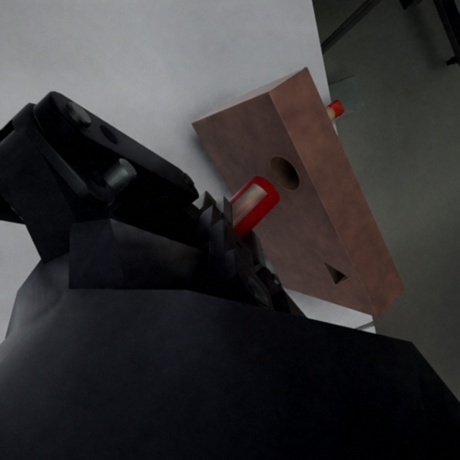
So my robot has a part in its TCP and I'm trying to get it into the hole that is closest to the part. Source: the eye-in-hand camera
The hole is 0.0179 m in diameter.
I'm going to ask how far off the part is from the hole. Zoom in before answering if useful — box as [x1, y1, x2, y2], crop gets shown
[220, 140, 330, 250]
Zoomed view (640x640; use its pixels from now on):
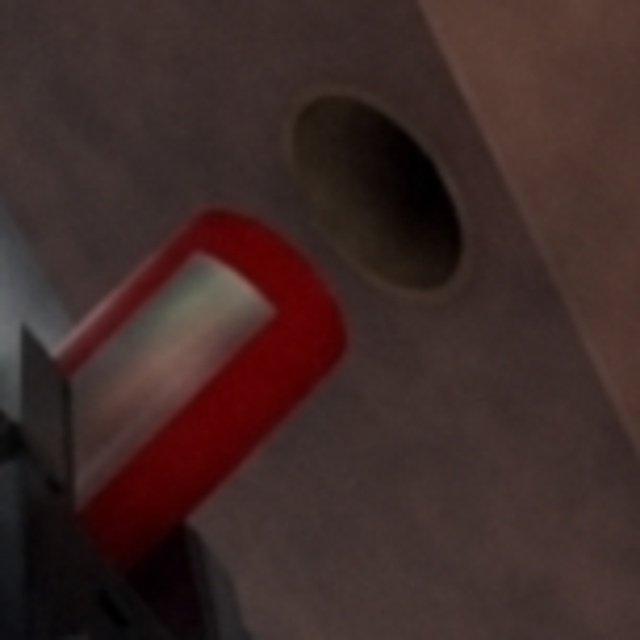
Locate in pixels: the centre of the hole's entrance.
[375, 194]
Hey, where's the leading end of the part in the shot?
[267, 287]
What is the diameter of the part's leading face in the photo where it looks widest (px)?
206 px
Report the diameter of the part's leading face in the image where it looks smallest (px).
96 px
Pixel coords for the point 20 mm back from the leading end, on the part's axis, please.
[99, 456]
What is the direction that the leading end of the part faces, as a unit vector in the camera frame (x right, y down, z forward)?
[0.66, -0.67, 0.34]
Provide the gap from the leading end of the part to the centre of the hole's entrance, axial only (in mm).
12 mm
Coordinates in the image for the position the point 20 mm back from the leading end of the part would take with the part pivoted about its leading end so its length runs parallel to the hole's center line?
[81, 433]
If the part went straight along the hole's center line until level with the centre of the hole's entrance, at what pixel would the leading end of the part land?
[368, 209]
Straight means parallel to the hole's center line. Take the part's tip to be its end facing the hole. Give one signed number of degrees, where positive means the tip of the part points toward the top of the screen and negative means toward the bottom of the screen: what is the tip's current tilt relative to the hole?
6
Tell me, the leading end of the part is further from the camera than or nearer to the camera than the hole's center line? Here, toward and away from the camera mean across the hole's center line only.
further
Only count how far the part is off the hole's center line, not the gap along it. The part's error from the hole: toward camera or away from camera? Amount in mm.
Away from camera, 2 mm.
